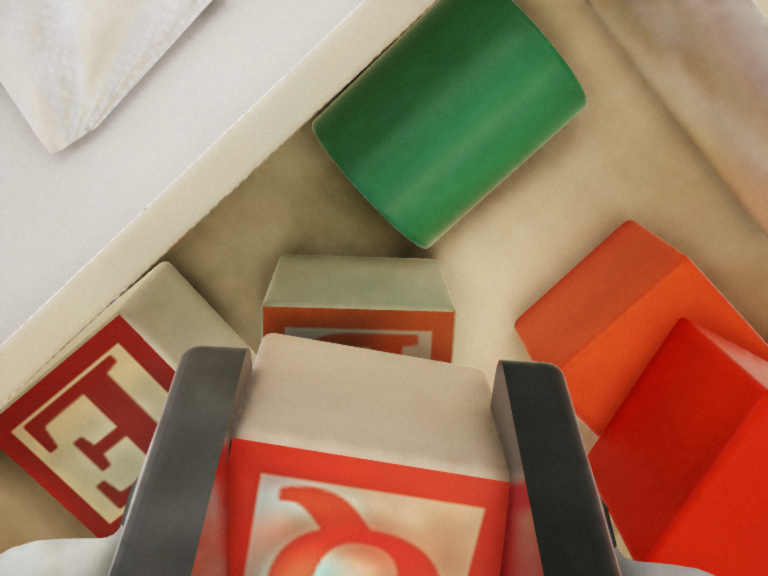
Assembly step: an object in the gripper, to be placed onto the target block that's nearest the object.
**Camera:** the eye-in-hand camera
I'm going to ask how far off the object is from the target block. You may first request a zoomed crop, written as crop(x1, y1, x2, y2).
crop(90, 156, 510, 576)
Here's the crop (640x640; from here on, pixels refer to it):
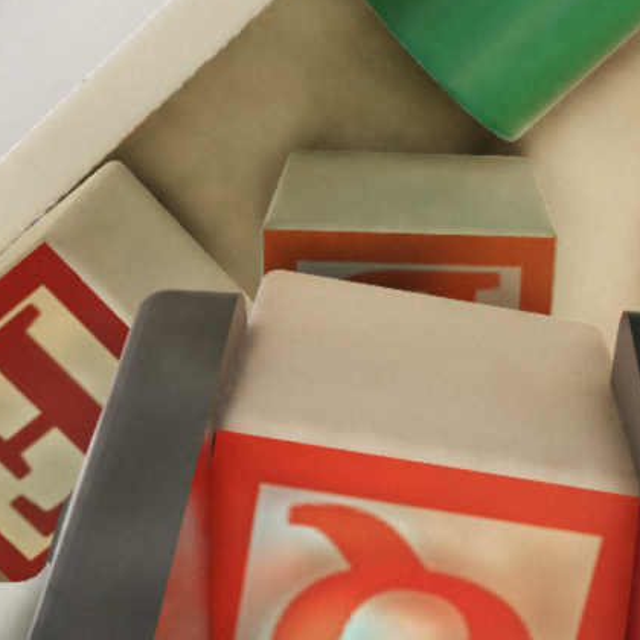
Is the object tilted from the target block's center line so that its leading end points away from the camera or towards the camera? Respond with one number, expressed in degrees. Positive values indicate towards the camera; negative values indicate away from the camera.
-0.3
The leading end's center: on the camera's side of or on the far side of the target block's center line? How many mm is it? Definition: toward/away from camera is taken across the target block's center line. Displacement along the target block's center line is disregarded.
far side, 0.3 mm
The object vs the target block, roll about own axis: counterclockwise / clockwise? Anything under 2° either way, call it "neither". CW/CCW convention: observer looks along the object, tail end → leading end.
clockwise
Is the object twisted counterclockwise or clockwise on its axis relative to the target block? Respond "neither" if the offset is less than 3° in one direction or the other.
clockwise
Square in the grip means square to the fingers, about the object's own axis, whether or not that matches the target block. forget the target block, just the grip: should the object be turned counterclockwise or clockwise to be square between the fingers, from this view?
counterclockwise
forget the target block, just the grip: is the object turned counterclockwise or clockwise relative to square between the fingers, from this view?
clockwise
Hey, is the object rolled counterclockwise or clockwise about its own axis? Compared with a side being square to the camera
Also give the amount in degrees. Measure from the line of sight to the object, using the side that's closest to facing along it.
clockwise, 9.4°
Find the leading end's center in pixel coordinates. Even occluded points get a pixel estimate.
[405, 447]
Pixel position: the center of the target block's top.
[406, 366]
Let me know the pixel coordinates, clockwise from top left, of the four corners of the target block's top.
[258, 223], [561, 232], [542, 499], [260, 493]
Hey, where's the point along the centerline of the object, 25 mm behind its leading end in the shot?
[402, 616]
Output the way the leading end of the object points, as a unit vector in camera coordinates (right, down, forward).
[-0.02, -0.29, 0.96]
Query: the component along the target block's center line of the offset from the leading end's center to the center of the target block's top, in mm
16.4 mm
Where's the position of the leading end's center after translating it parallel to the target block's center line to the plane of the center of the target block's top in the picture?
[406, 369]
